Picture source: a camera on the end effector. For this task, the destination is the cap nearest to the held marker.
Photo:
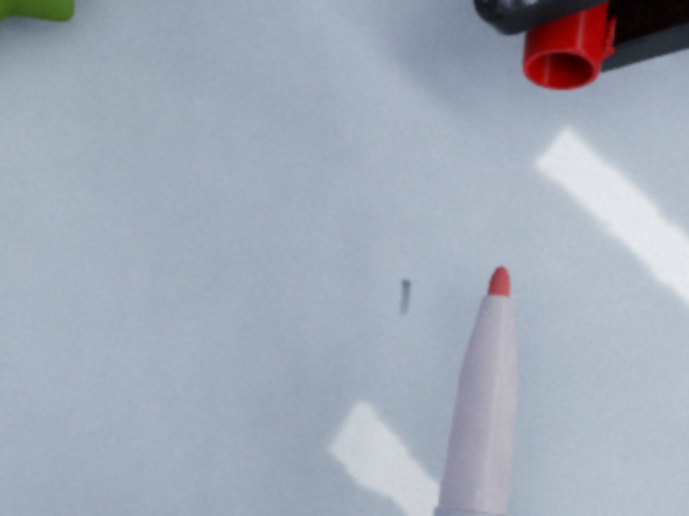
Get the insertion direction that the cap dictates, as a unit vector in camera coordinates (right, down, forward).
[0.12, -0.99, 0.08]
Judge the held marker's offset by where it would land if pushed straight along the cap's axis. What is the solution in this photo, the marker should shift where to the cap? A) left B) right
B
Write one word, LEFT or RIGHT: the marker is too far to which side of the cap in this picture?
LEFT
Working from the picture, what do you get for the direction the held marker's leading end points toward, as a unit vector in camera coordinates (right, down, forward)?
[0.12, -0.99, 0.01]
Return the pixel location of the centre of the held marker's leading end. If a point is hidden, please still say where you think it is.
(502, 267)
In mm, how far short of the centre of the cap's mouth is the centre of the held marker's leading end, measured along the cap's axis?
27.8 mm
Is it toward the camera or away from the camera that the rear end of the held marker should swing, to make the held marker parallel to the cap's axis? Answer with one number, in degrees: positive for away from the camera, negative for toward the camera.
-4
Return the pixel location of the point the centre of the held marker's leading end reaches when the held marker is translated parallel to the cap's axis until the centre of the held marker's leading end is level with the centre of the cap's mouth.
(523, 68)
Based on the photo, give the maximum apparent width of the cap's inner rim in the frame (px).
66
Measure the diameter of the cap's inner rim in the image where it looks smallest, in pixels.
35
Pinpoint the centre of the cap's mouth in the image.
(560, 70)
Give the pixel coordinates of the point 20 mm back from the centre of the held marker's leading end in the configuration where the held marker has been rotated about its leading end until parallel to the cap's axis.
(485, 414)
